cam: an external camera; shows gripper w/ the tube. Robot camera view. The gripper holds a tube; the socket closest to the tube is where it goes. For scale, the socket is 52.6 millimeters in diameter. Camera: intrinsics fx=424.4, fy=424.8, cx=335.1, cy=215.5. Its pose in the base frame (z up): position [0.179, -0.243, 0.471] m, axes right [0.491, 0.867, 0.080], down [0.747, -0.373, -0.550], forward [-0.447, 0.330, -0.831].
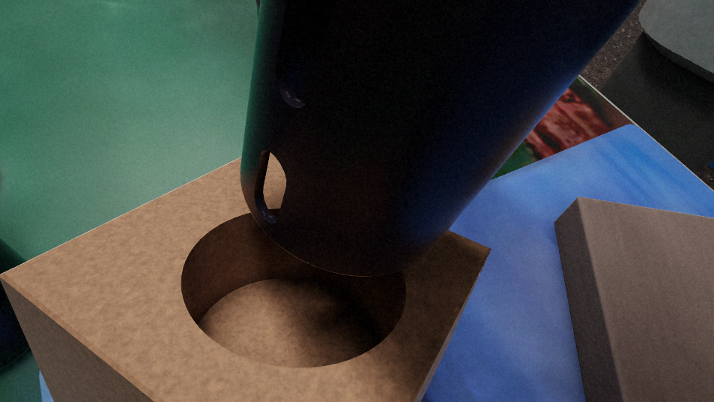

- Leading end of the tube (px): (346, 184)
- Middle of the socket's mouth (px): (297, 271)
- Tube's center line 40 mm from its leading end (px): (409, 40)
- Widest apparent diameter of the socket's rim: 225 px
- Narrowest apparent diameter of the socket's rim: 158 px
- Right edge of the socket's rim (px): (406, 287)
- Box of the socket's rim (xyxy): [181, 208, 405, 367]
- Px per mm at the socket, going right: 4.2
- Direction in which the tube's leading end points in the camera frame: [-0.25, 0.57, 0.78]
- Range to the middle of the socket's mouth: 10.3 cm
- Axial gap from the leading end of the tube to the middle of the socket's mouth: 16 mm
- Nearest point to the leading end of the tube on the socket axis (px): (304, 216)
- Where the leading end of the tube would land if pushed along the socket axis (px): (337, 235)
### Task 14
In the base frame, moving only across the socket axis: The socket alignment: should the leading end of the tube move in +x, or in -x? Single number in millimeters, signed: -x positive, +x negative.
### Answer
-7
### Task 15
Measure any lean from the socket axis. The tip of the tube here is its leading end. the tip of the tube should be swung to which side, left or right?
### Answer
right
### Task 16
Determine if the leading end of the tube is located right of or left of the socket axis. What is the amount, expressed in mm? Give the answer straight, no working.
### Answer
Right, 9 mm
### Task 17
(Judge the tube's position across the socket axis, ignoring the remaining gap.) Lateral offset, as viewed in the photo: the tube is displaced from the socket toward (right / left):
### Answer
Right
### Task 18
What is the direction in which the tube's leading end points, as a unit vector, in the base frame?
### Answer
[-0.05, -0.18, -0.98]
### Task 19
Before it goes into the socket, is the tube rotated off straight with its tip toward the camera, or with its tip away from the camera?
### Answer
It's rotated with its tip away from the camera.
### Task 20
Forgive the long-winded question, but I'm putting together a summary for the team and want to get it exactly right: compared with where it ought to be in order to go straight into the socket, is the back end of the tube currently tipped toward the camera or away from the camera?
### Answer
Toward
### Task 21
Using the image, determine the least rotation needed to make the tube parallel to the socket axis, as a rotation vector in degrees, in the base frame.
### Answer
[-4, -19, 4]
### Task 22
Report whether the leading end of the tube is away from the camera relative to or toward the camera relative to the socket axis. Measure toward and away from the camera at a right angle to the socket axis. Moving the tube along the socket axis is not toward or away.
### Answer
Away
